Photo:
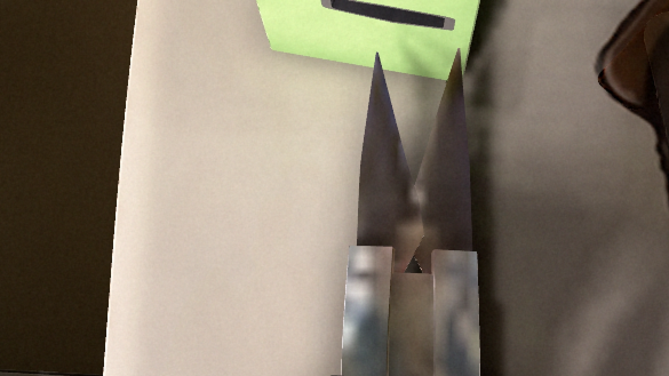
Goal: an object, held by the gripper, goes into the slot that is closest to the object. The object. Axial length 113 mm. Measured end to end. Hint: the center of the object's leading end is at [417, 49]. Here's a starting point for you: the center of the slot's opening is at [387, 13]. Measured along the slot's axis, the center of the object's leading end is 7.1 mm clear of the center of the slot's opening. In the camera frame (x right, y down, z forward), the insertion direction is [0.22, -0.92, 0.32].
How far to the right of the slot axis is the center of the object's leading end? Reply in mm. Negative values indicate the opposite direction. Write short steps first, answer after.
Leading end at [417, 49], slot at [387, 13]
Gap along the axis ≈ 7.1 mm
Pushed straight in, it lands at [424, 20]
Its miss has a component of 37.9 px to the right
Scale that way ≈ 4.85 px/mm
Offset = 37.9 / 4.85 = 7.8 mm
So: +7.8

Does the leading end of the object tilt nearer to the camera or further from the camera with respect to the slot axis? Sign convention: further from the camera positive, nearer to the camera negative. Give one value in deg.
-7

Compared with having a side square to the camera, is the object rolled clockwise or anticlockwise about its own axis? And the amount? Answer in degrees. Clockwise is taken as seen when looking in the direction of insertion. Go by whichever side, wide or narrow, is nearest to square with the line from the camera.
Clockwise, 1°

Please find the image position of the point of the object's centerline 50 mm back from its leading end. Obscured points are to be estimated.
[413, 299]

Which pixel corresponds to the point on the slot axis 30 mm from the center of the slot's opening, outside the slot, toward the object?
[354, 142]

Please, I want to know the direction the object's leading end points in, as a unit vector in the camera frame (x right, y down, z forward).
[0.03, -0.98, 0.20]

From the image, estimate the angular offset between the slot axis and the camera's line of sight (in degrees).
54°

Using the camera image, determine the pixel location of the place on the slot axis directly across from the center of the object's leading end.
[379, 42]

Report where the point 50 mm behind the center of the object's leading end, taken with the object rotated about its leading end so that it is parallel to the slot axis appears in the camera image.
[364, 288]
